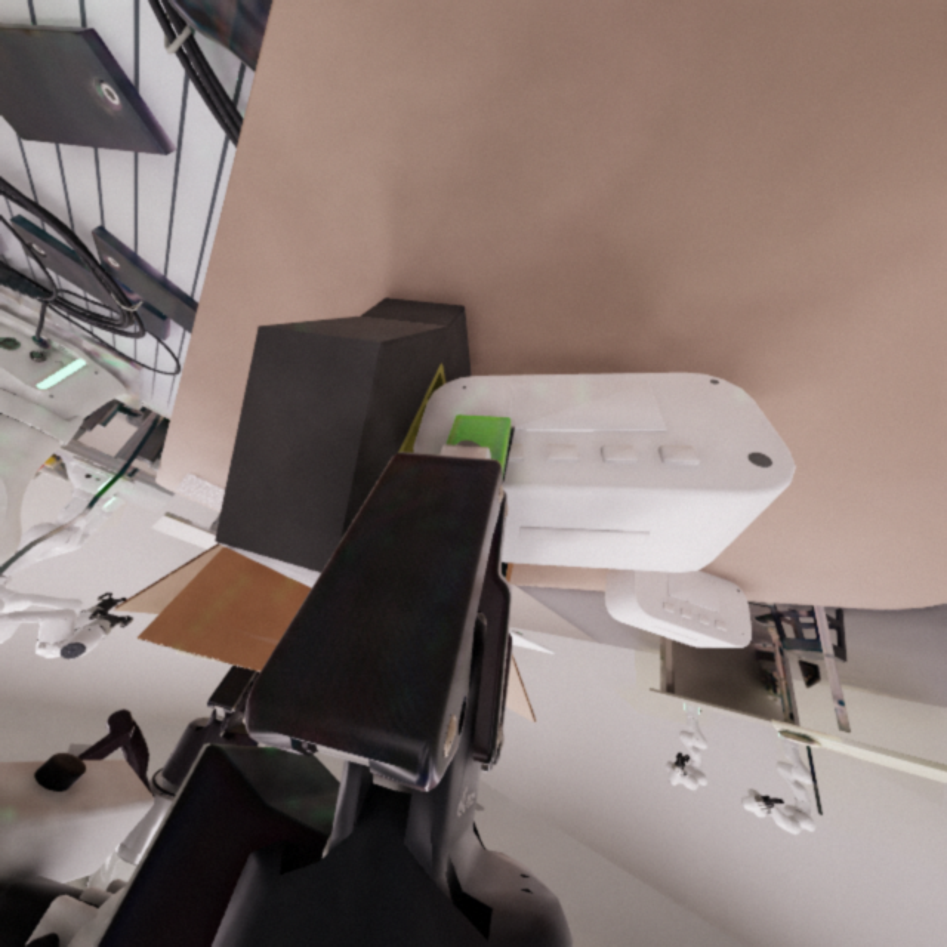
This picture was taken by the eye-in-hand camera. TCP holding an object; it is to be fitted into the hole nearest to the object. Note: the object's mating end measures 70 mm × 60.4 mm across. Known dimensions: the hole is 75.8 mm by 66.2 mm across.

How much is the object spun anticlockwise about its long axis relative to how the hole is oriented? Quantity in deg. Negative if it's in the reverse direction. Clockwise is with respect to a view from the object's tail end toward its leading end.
-9
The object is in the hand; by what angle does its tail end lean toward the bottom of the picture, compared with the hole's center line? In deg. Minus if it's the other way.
-10
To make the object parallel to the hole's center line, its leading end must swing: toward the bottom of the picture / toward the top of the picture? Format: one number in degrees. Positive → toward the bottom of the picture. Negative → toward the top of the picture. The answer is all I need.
-10
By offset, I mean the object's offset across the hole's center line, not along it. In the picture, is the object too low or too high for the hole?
It's too high in the picture.
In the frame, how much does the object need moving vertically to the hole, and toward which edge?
2 mm, toward the bottom edge
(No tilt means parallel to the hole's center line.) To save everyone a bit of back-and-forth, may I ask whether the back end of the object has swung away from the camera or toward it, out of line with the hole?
Away
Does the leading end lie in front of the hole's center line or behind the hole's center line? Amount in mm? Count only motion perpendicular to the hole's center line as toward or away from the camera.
Can't tell exactly from this view: probably between 12 mm in front and 2 mm in front. A closer look or another angle would help.
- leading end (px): (432, 467)
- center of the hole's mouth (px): (427, 469)
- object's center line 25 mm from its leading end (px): (482, 468)
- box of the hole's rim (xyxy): [377, 370, 455, 558]
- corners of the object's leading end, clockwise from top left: (429, 391), (447, 473), (435, 535), (408, 457)
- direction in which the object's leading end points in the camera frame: [-0.99, -0.02, 0.13]
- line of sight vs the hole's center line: 71°
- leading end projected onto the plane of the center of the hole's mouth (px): (423, 465)
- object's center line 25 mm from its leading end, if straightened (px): (480, 477)
